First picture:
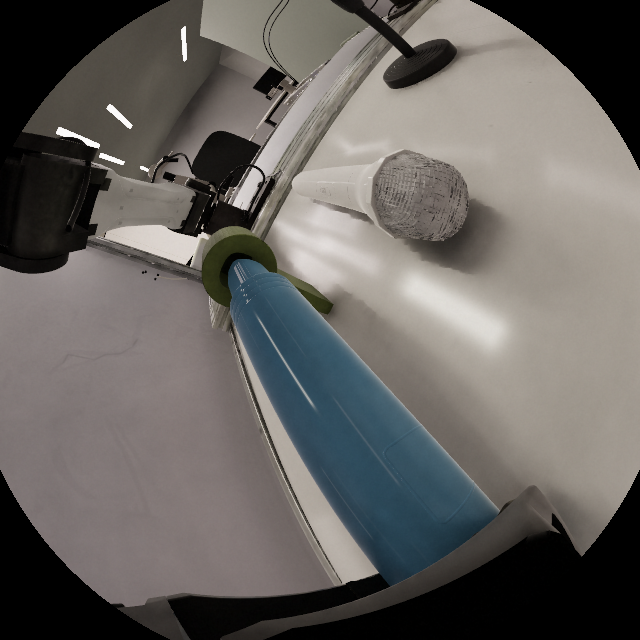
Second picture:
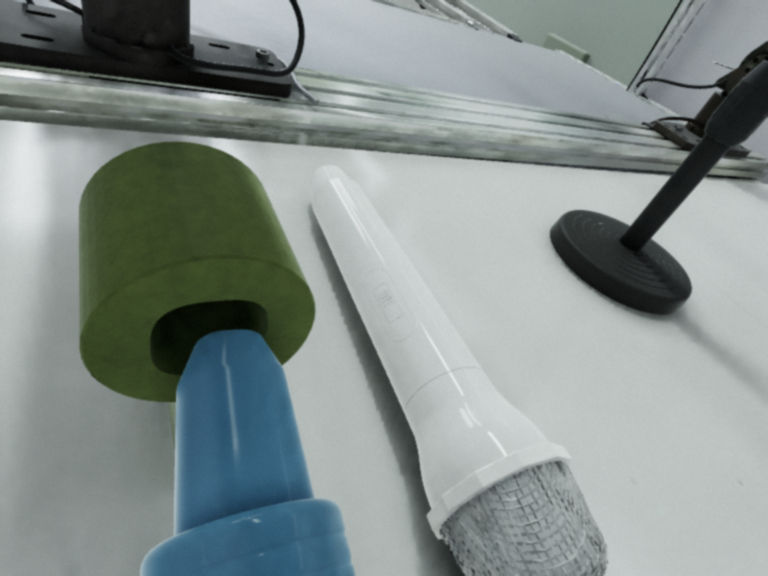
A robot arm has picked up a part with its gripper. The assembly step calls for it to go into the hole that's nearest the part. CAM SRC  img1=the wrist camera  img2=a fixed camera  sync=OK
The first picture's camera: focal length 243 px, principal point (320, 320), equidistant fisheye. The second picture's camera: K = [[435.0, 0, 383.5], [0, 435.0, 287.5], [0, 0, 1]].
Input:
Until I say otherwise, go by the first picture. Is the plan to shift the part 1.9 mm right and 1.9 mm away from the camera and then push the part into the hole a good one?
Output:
Not yet. That move goes the wrong way. Swing the part's back end 2.3° left and 10.7° toward the camera, pivoting on its leading end. Shift the part 1.9 mm left and 1.9 mm away from the camera. Then slide it straight in.
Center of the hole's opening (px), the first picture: (240, 273)
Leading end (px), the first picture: (242, 270)
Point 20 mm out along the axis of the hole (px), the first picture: (245, 284)
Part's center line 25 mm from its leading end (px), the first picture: (255, 291)
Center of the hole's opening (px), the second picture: (212, 339)
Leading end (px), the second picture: (227, 348)
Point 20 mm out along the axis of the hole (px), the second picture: (231, 419)
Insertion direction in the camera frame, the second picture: [-0.42, -0.70, 0.59]
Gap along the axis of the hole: 3.3 mm
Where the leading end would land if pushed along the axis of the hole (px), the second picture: (224, 337)
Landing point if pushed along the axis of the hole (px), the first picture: (241, 269)
